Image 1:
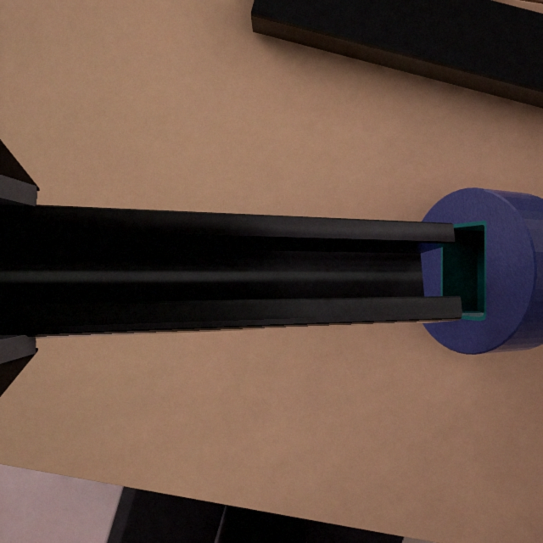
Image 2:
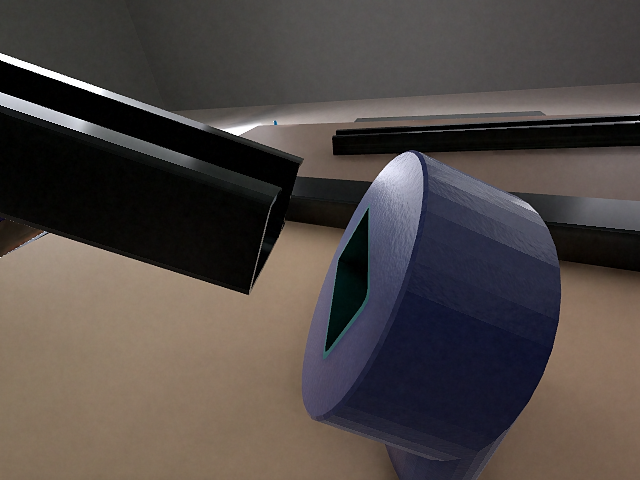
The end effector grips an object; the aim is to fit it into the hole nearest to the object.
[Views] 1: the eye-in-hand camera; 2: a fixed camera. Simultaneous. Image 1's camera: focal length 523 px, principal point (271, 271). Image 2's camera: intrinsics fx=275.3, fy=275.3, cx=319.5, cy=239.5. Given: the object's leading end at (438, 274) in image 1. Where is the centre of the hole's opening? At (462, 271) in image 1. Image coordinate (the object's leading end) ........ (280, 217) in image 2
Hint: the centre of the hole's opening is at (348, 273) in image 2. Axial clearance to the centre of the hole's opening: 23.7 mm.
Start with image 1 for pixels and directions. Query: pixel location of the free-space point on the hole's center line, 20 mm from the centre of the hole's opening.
(428, 270)

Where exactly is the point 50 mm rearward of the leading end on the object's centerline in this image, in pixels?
(330, 274)

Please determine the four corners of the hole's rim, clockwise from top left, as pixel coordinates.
(442, 229), (484, 224), (484, 317), (442, 313)

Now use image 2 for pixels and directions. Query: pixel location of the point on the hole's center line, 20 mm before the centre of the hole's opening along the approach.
(284, 247)

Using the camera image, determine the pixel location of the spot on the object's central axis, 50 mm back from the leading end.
(85, 152)

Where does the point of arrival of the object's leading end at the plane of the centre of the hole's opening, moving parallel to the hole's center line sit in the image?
(364, 252)

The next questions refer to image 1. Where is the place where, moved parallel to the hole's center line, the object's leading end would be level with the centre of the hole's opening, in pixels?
(480, 275)

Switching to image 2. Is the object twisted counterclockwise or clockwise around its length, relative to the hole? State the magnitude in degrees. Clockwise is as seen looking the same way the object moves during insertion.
counterclockwise, 8°

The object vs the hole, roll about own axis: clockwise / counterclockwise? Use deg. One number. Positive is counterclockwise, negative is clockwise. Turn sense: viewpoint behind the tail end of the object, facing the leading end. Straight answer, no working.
8

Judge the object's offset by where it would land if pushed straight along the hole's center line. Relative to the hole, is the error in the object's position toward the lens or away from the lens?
Toward the lens

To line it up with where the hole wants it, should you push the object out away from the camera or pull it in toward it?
Push out

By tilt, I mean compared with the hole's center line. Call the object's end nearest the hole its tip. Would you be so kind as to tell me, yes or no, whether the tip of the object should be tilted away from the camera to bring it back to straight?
Yes

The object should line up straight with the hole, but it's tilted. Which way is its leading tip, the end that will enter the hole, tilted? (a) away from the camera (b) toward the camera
b

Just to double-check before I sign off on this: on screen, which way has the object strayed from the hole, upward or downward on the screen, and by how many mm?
Upward, 7.0 mm

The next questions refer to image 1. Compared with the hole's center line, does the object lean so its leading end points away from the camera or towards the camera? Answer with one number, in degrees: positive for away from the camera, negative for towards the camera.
-4

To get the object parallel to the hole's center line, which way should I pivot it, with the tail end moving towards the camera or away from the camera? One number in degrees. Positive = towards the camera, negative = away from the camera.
4
